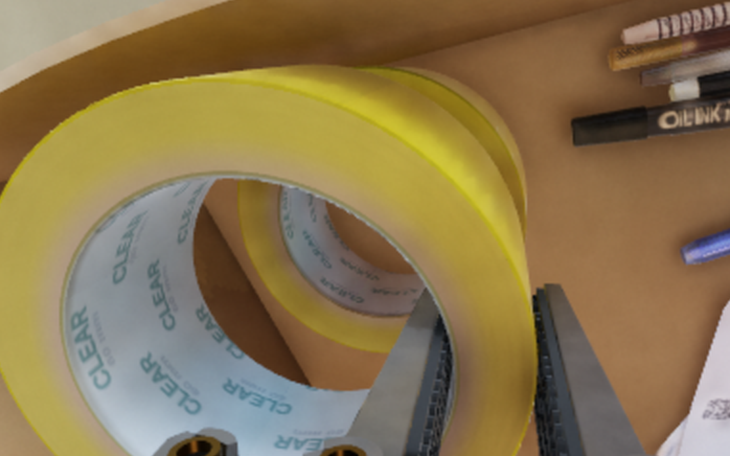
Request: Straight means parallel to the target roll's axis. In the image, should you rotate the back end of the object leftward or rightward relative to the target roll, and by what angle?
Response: Leftward, 3°
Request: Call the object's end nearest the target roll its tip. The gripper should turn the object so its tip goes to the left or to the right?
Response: So the tip goes to the right.
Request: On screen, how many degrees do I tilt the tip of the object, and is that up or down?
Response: 3°, down
